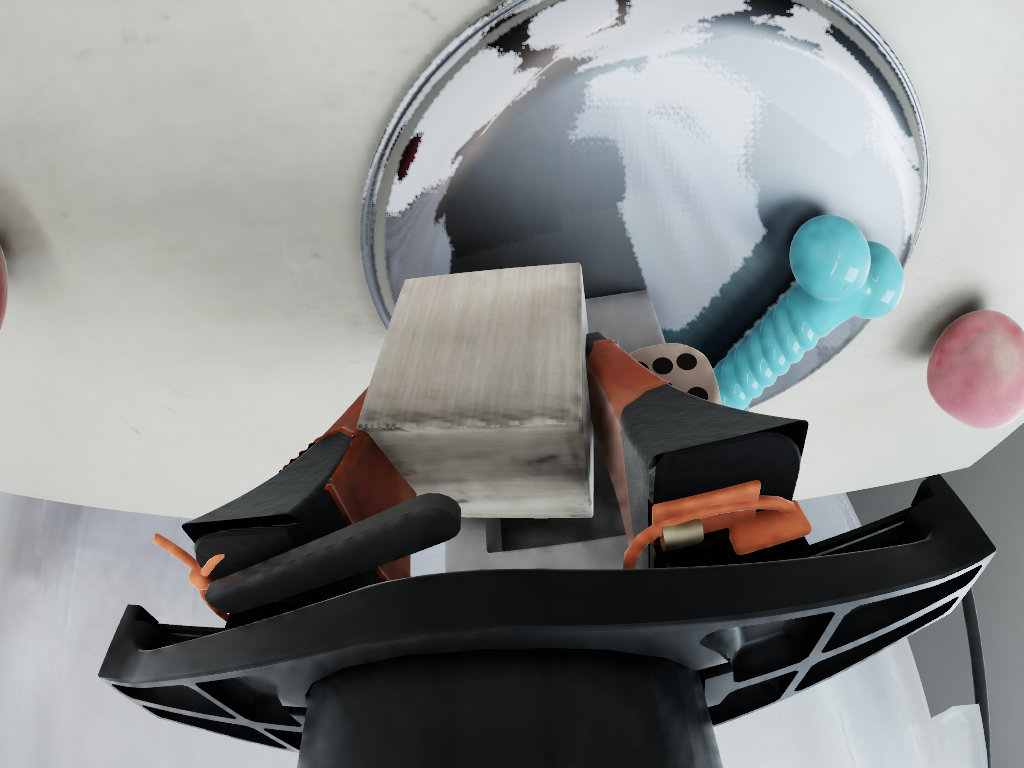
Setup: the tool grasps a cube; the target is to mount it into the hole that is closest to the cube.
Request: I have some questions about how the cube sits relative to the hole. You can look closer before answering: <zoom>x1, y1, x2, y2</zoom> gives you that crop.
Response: <zoom>280, 240, 720, 680</zoom>
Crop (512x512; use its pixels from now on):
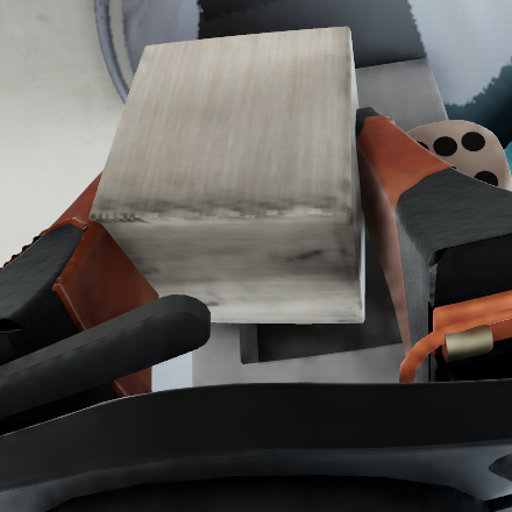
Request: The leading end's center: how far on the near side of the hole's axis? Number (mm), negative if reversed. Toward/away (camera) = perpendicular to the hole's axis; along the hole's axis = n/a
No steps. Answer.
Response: -8.3
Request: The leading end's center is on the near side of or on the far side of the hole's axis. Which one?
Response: Far side
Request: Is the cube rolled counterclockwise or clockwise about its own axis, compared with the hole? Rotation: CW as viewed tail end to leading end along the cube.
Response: Clockwise
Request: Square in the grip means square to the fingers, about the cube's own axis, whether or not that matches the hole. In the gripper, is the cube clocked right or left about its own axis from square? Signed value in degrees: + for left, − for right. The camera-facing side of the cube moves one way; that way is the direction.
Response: 11
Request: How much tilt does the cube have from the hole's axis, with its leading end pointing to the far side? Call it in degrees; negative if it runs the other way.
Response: -3
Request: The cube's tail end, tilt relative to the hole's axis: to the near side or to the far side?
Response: Far side
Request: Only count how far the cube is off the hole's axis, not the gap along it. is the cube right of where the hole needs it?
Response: no
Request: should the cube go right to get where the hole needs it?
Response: yes
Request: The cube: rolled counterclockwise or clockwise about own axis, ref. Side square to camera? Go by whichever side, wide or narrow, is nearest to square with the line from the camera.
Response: Clockwise
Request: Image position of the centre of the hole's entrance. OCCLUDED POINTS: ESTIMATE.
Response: [332, 257]
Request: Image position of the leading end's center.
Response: [272, 237]
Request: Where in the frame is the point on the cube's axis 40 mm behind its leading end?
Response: [237, 138]
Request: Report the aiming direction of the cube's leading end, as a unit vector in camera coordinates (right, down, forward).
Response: [0.18, 0.61, 0.77]
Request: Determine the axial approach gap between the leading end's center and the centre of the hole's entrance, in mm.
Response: 4.3 mm
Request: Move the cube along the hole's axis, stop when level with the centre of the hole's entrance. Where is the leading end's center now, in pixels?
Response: [275, 245]
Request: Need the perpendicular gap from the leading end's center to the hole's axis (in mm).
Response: 15.9 mm
